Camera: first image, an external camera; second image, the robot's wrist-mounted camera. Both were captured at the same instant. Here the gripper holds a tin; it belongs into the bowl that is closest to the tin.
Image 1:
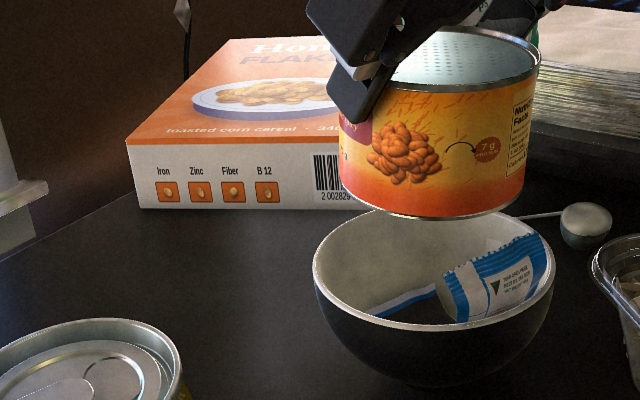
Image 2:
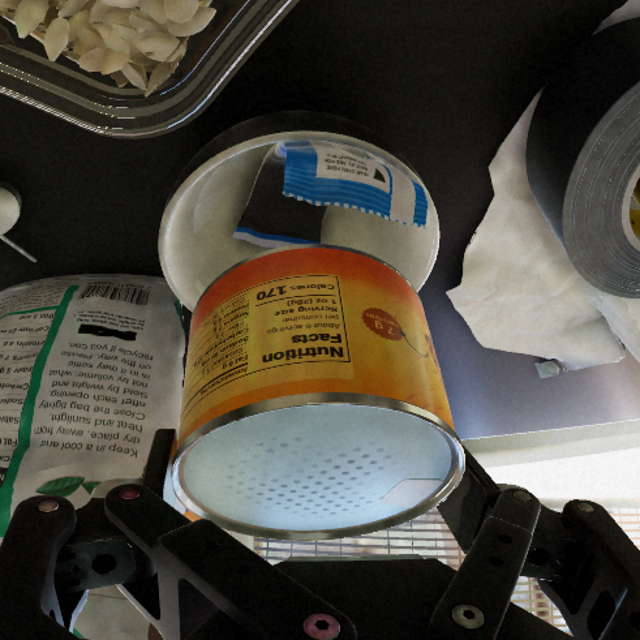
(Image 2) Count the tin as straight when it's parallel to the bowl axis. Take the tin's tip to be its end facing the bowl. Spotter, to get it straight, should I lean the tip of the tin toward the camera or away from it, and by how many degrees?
Toward the camera, 3.8°

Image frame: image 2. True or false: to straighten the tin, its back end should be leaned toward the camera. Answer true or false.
false
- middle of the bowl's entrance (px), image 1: [431, 255]
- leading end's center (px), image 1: [429, 176]
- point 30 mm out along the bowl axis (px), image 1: [429, 201]
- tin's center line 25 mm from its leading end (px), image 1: [432, 125]
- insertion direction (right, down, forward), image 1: [0.08, 0.89, 0.45]
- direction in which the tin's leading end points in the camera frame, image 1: [0.02, 0.88, 0.48]
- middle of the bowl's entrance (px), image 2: [301, 258]
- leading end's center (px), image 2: [308, 338]
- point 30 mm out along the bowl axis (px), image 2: [307, 311]
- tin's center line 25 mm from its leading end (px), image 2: [312, 394]
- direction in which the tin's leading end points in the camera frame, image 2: [0.01, -0.84, 0.55]
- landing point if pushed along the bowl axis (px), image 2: [299, 258]
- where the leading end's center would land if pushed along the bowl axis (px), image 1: [431, 255]

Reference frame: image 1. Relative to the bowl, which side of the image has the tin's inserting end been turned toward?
Left

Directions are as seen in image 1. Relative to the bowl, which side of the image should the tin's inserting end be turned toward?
Right
